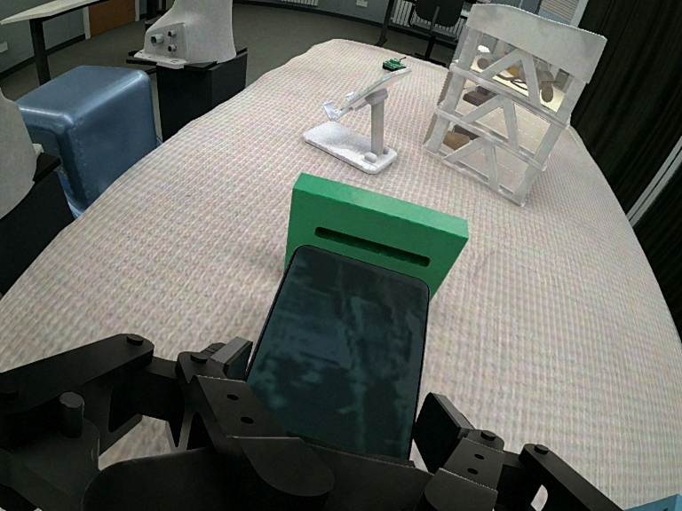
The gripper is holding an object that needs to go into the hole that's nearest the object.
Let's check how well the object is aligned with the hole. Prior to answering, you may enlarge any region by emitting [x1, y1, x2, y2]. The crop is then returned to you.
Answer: [140, 111, 540, 511]
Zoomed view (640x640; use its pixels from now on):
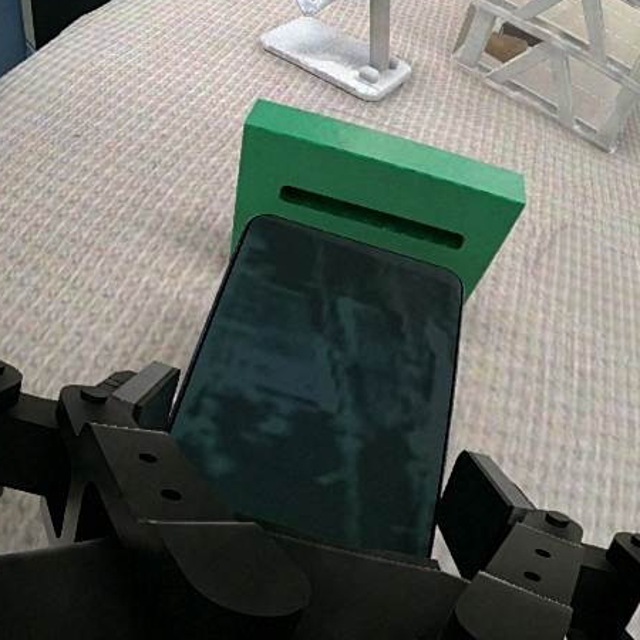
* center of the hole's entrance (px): (372, 217)
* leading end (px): (359, 245)
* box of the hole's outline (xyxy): [278, 183, 467, 250]
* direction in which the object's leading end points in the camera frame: [0.22, -0.75, 0.63]
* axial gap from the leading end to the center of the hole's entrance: 33.0 mm
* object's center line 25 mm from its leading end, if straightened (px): (346, 304)
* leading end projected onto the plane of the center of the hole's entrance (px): (373, 181)
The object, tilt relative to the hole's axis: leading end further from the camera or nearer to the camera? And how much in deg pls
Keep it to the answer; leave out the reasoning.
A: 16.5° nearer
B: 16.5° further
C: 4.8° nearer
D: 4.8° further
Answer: C
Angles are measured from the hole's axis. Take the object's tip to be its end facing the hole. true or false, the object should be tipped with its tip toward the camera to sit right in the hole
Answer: false
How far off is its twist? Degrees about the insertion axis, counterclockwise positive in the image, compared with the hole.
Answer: -2.1
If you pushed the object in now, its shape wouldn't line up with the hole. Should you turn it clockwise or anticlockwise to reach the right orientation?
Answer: Turn it anticlockwise.
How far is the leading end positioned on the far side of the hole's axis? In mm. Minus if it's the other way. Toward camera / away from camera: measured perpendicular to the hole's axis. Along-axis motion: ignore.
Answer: -18.2
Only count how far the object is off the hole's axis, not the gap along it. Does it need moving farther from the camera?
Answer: Yes.
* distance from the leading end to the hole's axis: 18.3 mm
